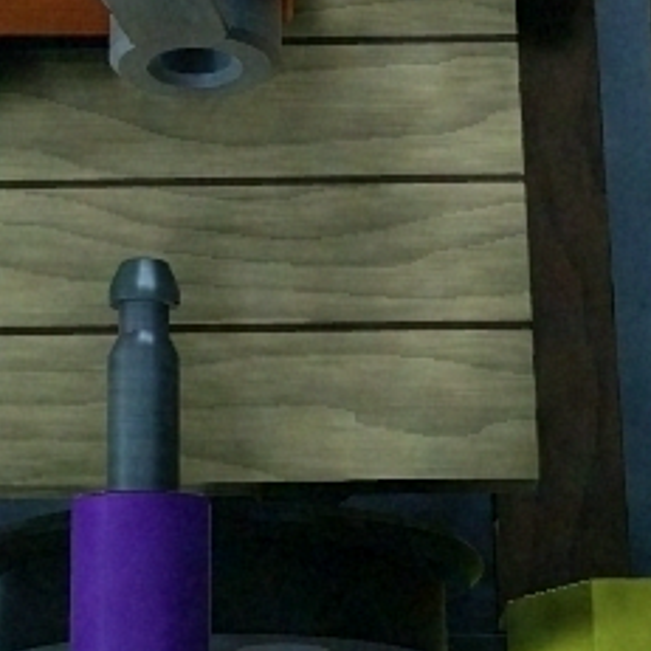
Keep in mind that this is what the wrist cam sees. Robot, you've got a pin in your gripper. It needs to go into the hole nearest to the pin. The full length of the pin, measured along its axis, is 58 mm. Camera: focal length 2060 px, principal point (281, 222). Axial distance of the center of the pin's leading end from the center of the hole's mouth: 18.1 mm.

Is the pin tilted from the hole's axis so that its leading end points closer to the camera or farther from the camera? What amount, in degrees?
6° closer
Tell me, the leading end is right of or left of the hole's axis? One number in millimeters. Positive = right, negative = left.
-4.1
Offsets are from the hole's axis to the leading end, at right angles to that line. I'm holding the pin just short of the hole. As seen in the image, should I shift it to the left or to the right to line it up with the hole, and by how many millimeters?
To the right, 4.1 mm
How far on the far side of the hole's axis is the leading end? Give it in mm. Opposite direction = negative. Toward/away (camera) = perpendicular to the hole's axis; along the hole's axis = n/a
-0.3
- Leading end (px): (144, 262)
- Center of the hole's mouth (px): (194, 67)
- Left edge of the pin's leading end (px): (113, 262)
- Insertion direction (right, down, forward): [-0.01, -0.94, 0.34]
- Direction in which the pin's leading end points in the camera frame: [-0.01, -0.97, 0.24]
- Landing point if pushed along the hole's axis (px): (147, 65)
